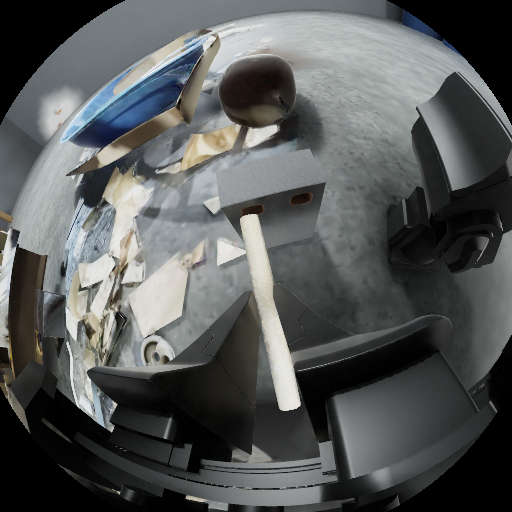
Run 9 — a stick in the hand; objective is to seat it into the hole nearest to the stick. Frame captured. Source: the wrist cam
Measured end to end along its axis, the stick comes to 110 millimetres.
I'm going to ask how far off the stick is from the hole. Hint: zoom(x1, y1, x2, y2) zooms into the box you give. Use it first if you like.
zoom(190, 180, 310, 300)
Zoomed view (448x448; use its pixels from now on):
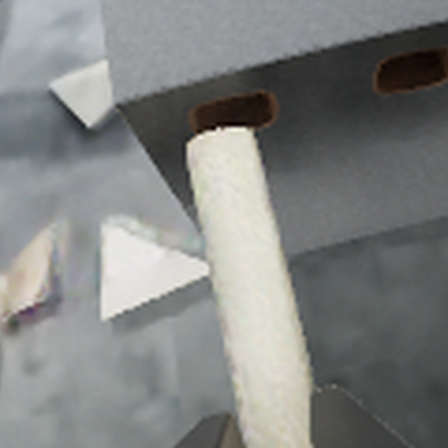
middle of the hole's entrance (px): (234, 115)
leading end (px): (219, 139)
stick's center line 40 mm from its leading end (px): (272, 380)
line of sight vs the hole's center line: 59.0°
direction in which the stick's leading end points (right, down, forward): [-0.20, -0.92, 0.33]
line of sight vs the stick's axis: 59.1°
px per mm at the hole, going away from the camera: 3.0
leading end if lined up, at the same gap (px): (241, 147)
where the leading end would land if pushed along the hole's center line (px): (212, 107)

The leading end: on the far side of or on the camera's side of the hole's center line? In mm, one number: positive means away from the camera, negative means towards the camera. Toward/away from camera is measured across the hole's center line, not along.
-4.1
